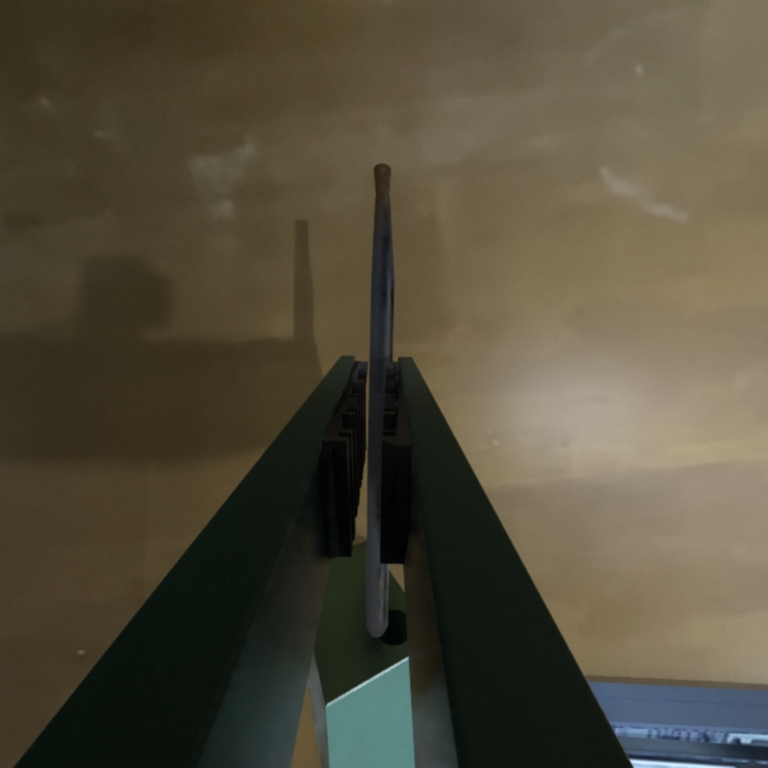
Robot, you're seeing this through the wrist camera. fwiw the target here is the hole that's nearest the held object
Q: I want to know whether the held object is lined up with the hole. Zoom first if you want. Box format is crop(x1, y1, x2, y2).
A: crop(260, 510, 450, 700)
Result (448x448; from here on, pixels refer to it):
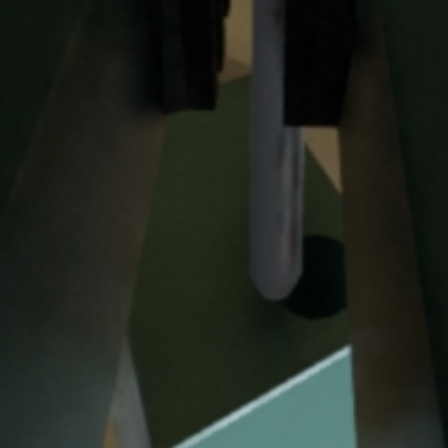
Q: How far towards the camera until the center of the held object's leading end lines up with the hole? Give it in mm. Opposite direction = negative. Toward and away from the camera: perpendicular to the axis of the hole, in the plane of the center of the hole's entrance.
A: -2
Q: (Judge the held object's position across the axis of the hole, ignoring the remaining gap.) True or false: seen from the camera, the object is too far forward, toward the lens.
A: True
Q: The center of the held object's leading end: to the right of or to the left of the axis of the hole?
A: Left
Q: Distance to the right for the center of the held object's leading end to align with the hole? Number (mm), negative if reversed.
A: 6
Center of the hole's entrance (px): [315, 274]
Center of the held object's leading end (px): [274, 282]
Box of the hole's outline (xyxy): [271, 234, 359, 319]
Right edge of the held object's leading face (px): [298, 281]
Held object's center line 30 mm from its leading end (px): [277, 75]
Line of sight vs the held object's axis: 43.8°
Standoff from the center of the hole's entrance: 2 mm
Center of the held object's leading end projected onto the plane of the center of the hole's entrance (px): [275, 294]
